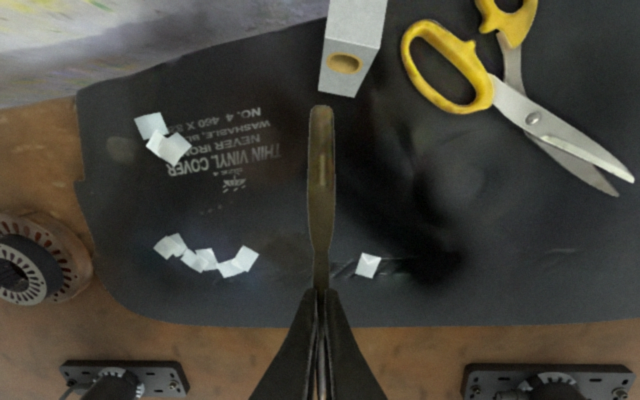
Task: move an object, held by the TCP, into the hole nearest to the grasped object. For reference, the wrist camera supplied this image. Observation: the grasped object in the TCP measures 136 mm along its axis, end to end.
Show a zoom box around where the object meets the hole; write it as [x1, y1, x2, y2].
[220, 0, 470, 250]
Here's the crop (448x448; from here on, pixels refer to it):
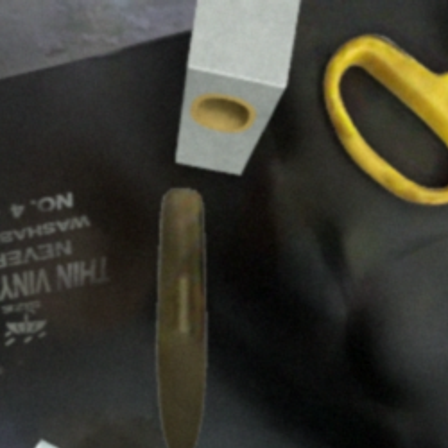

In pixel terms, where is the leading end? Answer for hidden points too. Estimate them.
(182, 195)

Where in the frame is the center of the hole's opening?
(222, 114)

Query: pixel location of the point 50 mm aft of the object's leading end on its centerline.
(181, 365)

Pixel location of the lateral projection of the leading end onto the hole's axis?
(207, 211)

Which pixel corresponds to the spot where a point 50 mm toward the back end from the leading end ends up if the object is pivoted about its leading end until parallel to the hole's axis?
(156, 364)

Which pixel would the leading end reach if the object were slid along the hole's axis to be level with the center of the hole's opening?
(198, 89)

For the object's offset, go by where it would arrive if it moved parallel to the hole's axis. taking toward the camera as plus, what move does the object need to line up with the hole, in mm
-9 mm

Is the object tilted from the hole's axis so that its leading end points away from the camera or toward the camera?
away

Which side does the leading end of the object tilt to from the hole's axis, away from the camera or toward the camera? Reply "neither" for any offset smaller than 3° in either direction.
away

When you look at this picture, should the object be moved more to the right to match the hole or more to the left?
right

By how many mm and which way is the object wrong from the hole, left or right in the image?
8 mm left

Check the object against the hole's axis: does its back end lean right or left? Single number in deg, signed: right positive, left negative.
8
